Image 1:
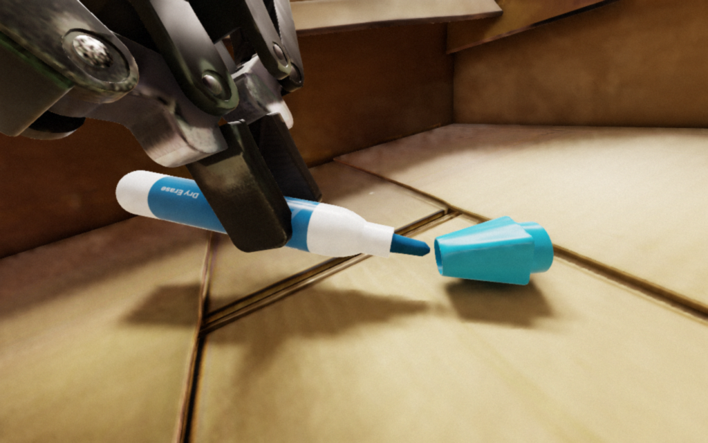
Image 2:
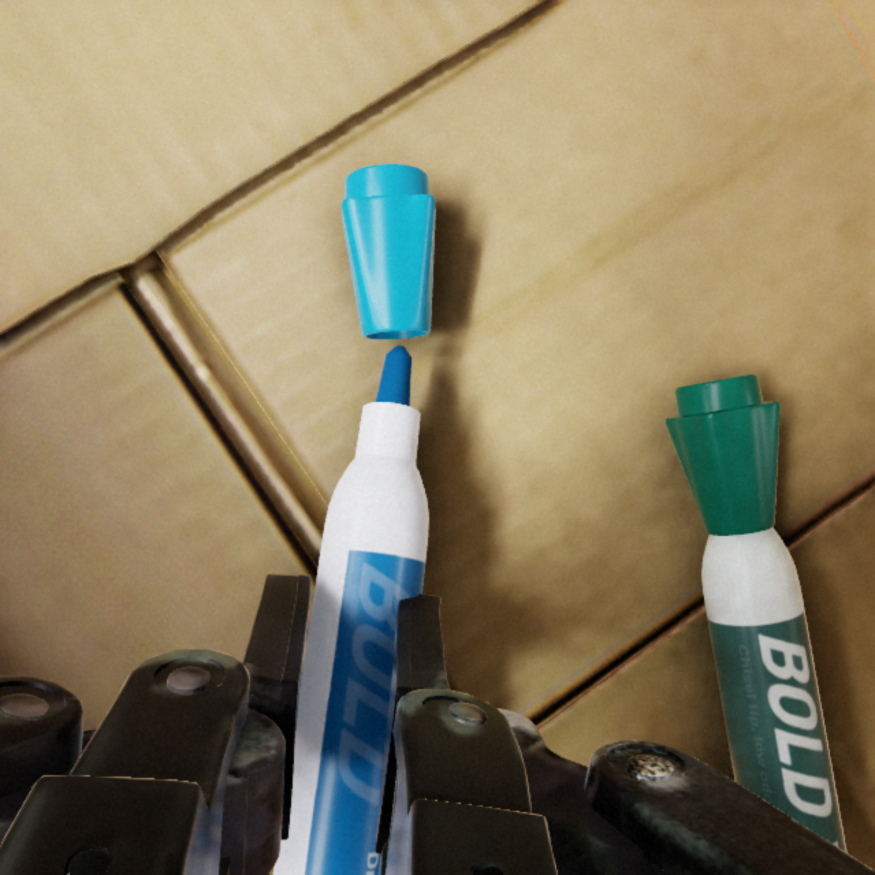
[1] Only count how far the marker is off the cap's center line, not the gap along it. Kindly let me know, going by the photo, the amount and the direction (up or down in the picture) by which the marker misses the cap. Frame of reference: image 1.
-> Up, 2.1 mm

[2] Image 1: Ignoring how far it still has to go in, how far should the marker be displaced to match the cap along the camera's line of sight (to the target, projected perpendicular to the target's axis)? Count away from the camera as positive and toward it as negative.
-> +2.0 mm

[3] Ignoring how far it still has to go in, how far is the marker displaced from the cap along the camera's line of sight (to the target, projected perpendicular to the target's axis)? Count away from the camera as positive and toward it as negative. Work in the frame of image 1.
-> -2.0 mm

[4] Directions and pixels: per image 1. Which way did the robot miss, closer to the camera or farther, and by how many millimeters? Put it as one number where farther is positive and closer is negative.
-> -2.0 mm

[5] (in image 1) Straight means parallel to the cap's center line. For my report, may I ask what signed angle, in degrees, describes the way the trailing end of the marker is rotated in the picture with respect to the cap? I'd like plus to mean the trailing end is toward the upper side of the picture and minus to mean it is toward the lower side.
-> +17.9°

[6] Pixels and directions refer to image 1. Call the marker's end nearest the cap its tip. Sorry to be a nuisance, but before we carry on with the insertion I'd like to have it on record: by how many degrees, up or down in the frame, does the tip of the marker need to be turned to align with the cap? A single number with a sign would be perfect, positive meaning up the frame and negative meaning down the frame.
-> +17.9°

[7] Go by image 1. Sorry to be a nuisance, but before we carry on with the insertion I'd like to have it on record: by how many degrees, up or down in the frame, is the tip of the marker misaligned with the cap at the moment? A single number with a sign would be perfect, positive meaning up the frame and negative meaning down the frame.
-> -17.9°
